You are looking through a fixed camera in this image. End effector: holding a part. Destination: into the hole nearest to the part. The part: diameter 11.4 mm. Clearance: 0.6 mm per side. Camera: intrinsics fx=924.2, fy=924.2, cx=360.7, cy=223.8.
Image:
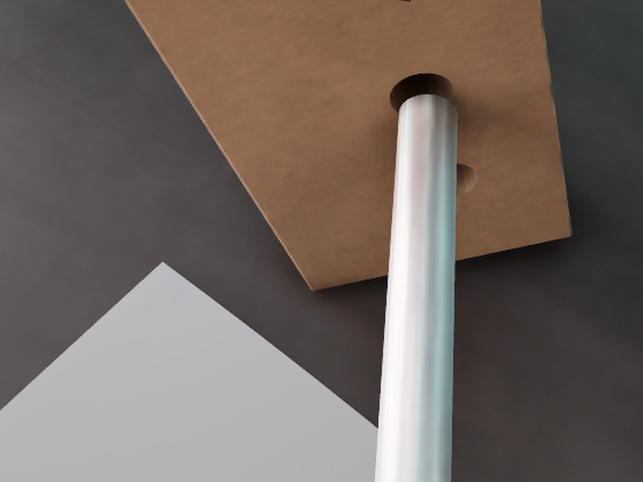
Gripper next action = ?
Tilt the part's rear end 9° right and 3° to the far side, pivoting on its leading end. Shift the part 0.6 mm left and 4.1 mm to the near side. Then guide it straight in.

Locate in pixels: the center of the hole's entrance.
(421, 95)

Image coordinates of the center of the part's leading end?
(428, 114)

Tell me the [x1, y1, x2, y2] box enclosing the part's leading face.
[399, 93, 457, 133]

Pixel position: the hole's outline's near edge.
(418, 73)

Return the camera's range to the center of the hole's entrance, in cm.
18.2 cm

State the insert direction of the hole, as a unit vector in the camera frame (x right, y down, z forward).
[-0.09, -0.83, 0.56]

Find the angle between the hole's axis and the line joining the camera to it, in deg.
49

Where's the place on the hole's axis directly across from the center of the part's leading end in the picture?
(422, 101)

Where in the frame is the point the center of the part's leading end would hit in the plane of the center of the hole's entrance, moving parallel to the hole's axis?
(427, 108)

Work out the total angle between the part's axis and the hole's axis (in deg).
9
